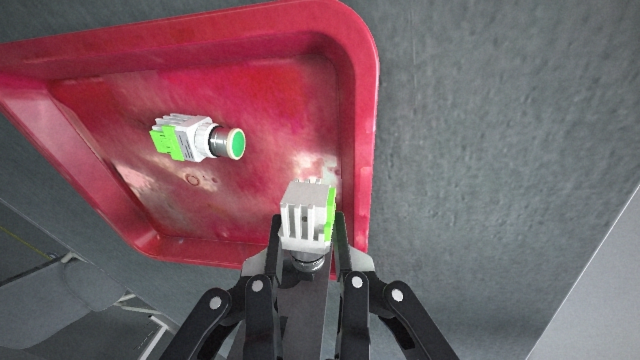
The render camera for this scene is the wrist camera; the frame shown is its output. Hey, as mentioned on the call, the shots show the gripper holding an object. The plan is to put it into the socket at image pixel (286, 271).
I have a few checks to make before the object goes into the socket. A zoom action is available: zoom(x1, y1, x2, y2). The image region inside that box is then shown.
zoom(210, 150, 390, 330)
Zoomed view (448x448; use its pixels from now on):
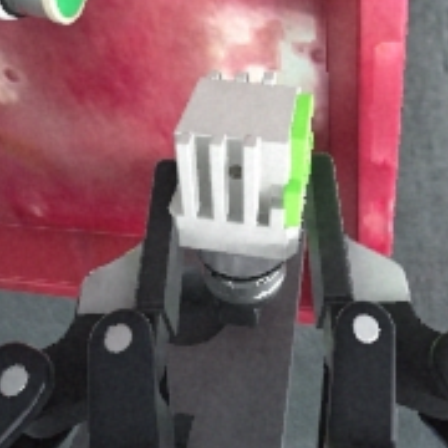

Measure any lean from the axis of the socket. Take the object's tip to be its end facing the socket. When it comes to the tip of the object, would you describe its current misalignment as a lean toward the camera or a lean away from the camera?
Toward

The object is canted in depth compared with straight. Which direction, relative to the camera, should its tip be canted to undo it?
Away from the camera

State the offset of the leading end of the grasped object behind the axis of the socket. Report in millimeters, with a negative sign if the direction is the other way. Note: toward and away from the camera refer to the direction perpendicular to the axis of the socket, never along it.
-9.0

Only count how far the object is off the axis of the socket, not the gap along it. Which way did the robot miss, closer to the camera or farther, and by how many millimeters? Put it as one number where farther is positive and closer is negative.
-9.0 mm

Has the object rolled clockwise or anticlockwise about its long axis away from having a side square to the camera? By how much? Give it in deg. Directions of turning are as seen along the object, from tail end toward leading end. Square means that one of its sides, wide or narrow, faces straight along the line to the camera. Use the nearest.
11 deg clockwise

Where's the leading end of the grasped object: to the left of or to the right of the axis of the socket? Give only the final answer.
right

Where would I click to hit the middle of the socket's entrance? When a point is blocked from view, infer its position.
x=191, y=303

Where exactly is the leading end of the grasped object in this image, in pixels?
x=244, y=294

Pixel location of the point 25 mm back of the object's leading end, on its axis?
x=244, y=240

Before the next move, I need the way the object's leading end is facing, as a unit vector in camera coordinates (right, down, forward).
[-0.03, 0.84, 0.54]

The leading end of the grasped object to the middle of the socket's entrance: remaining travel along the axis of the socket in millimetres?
16.1 mm

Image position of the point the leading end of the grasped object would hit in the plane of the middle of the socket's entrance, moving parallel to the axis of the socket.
x=244, y=322
